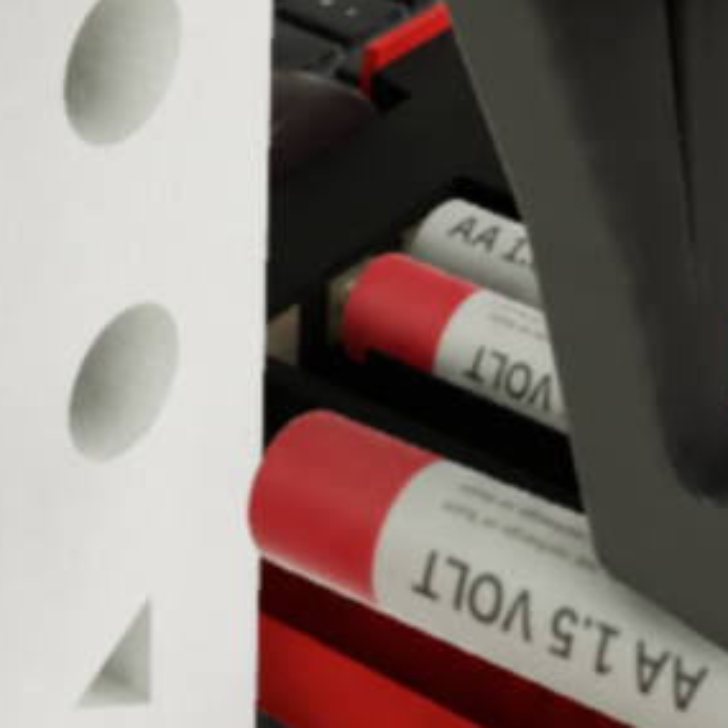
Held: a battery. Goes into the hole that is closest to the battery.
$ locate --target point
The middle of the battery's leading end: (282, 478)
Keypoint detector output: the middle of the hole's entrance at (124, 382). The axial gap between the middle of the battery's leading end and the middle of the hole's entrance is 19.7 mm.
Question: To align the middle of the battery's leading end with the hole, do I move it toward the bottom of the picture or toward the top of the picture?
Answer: up
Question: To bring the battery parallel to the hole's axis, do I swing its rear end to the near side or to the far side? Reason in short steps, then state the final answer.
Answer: Leading end at (282, 478)
30 mm back along its center line: (570, 603)
If it were straight, that would be at (572, 615)
The difference has a component of 5.9 px to the near side
At about 4.91 px/mm, that's 5.9 / 4.91 = 1.2 mm
Its rear end leans asin(1.2 / 30) = 2° that way, so its leading end points to the far side
=> far side
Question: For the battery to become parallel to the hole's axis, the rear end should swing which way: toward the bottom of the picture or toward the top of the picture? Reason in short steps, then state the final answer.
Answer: Leading end at (282, 478)
30 mm back along its center line: (570, 603)
If it were straight, that would be at (572, 615)
The difference has a component of 10.6 px toward the top of the picture
At about 12.28 px/mm, that's 10.6 / 12.28 = 0.9 mm
Its rear end leans asin(0.9 / 30) = 2° that way, so its leading end points toward the bottom of the picture
=> down
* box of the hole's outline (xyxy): [68, 302, 178, 461]
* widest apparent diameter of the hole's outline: 171 px
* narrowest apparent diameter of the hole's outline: 92 px
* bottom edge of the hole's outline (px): (88, 460)
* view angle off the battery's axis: 58°
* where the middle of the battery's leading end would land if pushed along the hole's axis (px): (113, 397)
